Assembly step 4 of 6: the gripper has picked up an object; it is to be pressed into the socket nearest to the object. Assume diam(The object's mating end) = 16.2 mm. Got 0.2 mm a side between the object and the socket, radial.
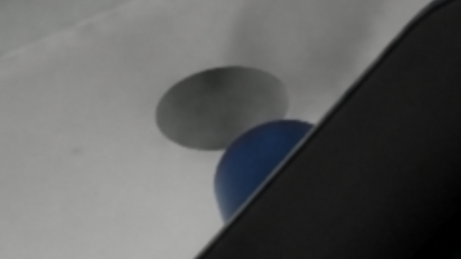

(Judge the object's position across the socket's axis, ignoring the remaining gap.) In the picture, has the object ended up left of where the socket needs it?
No
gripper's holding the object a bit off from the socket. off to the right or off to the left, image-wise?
to the right
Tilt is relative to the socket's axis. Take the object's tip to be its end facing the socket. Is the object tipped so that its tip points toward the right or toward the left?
Its tip points toward the left.
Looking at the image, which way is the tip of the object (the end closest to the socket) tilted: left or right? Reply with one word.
left
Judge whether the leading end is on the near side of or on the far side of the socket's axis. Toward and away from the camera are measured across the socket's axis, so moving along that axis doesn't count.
near side
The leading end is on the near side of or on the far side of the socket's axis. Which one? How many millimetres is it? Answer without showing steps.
near side, 2 mm
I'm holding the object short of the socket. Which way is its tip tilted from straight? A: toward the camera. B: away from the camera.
B
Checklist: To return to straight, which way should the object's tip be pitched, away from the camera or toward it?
The tip should be pitched 24.4° toward the camera.
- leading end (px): (279, 177)
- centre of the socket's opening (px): (223, 110)
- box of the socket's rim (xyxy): [157, 68, 289, 150]
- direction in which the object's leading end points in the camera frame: [-0.19, -0.51, 0.84]
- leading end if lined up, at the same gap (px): (238, 193)
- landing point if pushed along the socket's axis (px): (263, 94)
